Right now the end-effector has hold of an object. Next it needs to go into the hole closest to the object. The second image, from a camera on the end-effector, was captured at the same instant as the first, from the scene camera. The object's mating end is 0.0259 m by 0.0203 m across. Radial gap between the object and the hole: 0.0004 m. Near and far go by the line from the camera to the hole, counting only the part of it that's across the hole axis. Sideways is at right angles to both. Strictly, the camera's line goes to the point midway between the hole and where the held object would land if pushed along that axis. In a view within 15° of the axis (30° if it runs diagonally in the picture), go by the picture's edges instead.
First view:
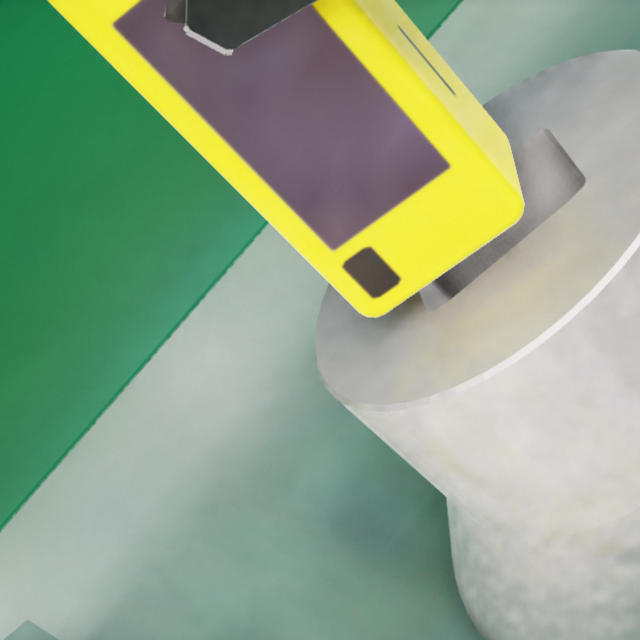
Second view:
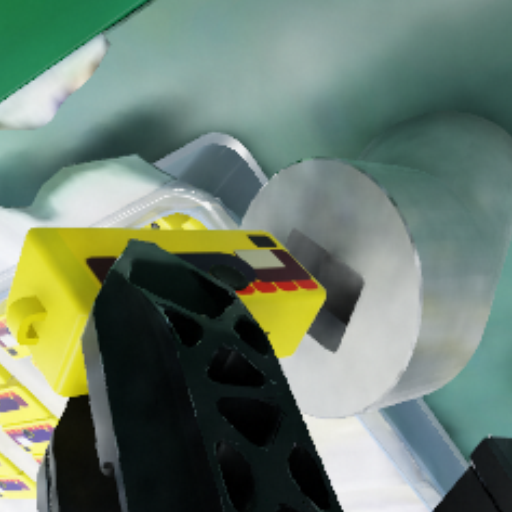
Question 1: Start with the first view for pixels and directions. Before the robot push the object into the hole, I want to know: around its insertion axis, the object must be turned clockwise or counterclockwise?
Counterclockwise
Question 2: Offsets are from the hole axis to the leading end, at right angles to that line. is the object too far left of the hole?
yes
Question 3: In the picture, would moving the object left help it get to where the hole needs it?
No
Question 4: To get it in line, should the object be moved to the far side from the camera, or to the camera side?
To the far side from the camera, 3 mm.
